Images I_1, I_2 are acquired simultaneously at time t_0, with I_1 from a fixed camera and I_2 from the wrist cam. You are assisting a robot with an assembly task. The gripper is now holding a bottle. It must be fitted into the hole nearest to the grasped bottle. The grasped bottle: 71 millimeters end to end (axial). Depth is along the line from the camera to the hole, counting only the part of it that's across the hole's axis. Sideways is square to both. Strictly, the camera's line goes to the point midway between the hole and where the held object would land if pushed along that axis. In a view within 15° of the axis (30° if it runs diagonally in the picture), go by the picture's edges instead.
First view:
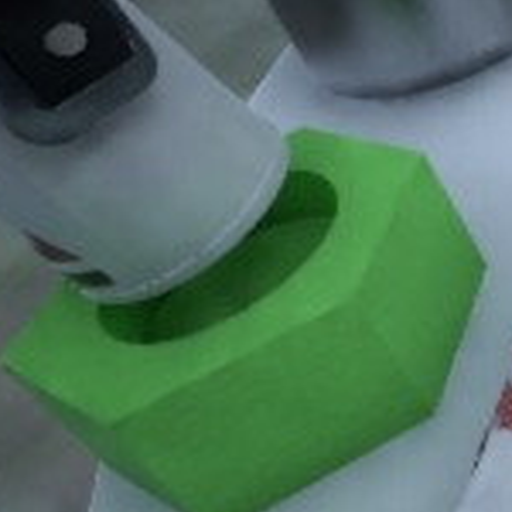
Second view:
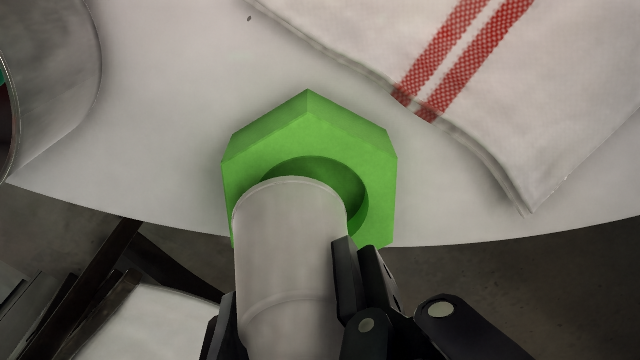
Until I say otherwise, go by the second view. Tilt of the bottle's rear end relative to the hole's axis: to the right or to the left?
Right
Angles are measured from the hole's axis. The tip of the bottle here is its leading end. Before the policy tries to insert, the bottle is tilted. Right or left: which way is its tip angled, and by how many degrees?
Left, 4.9 degrees
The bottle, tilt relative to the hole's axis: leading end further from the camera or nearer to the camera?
Nearer
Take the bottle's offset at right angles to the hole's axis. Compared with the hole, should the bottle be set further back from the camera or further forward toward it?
Further forward
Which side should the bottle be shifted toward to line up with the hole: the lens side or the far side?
the lens side
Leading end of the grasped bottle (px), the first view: (185, 208)
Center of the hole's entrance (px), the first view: (220, 249)
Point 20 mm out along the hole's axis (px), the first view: (157, 166)
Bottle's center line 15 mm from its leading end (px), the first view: (127, 154)
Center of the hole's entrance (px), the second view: (310, 205)
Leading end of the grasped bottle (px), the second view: (289, 220)
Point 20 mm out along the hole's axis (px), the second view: (310, 232)
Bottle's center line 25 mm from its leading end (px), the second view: (292, 264)
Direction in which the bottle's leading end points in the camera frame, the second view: [-0.10, -0.56, 0.82]
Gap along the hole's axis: 6 mm
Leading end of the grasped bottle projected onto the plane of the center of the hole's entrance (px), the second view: (290, 211)
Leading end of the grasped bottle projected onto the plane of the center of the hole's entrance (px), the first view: (205, 233)
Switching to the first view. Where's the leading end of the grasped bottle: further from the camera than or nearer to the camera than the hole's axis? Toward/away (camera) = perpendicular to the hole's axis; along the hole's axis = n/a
Further
